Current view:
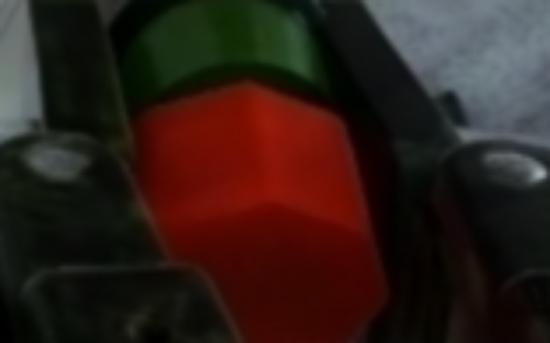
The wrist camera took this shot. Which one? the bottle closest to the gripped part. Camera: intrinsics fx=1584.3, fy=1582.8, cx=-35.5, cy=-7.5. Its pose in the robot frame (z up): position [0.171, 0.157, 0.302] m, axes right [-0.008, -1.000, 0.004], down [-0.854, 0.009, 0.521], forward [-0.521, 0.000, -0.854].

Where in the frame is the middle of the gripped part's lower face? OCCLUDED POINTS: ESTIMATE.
[227, 185]
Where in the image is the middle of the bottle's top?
[236, 150]
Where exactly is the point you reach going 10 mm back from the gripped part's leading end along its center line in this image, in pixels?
[244, 263]
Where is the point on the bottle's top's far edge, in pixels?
[255, 230]
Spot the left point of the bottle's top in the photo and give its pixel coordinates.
[131, 173]
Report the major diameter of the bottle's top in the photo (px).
215
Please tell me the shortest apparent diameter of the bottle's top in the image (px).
167
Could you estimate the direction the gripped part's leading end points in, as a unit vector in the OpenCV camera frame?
[-0.02, -0.59, 0.81]
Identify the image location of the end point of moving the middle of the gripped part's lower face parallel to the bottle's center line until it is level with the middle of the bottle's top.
[221, 158]
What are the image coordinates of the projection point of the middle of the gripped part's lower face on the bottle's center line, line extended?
[242, 177]
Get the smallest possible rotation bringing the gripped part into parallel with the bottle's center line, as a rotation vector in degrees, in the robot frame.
[-1, 5, 0]
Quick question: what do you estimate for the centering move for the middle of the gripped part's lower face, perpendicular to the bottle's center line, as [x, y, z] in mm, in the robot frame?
[0.9, -1.3, 0.0]
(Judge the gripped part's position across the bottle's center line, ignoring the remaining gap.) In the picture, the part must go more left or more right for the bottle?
More right
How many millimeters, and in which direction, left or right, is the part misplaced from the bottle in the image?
2 mm, left
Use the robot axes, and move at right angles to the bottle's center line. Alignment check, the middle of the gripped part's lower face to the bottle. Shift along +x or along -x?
+x
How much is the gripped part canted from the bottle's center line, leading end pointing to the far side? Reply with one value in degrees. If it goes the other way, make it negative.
-5
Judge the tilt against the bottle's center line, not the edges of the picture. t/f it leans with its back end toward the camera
false
